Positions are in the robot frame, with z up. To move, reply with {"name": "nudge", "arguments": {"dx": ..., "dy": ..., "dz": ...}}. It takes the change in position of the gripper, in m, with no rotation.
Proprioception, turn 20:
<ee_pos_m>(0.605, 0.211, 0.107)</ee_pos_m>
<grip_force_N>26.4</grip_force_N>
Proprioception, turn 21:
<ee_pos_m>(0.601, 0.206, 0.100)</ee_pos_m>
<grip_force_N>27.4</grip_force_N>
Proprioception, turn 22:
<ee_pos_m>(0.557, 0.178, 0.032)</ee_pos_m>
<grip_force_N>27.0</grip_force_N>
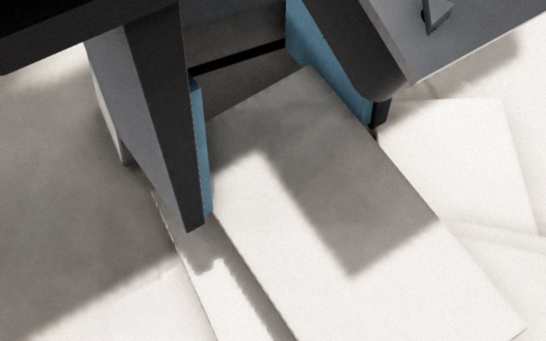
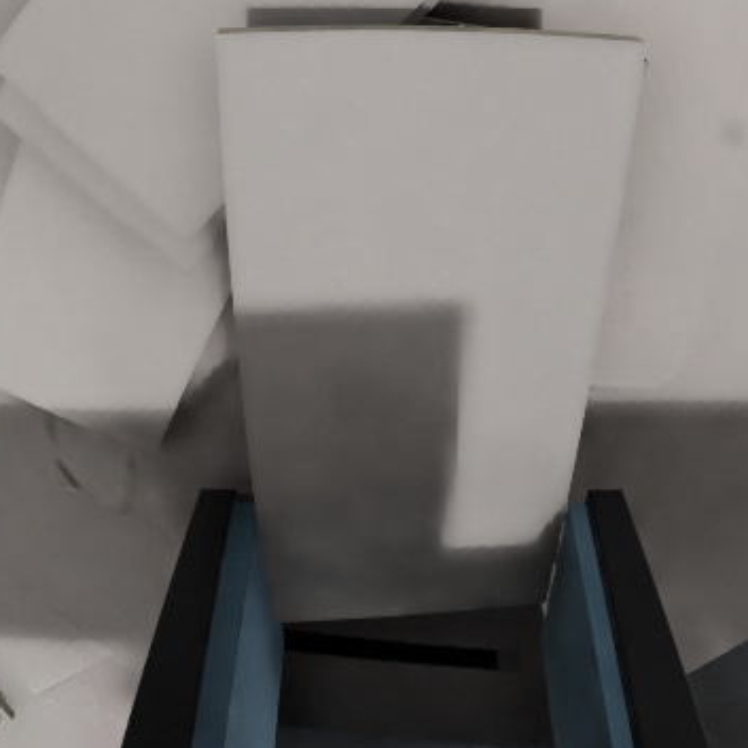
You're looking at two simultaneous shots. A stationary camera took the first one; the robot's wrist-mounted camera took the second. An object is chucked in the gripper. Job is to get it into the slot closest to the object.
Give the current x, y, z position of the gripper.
(0.557, 0.178, 0.032)
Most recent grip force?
27.0 N
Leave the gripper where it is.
{"name": "nudge", "arguments": {"dx": 0.000, "dy": 0.000, "dz": 0.000}}
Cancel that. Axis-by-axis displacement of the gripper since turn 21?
(-0.044, -0.028, -0.068)
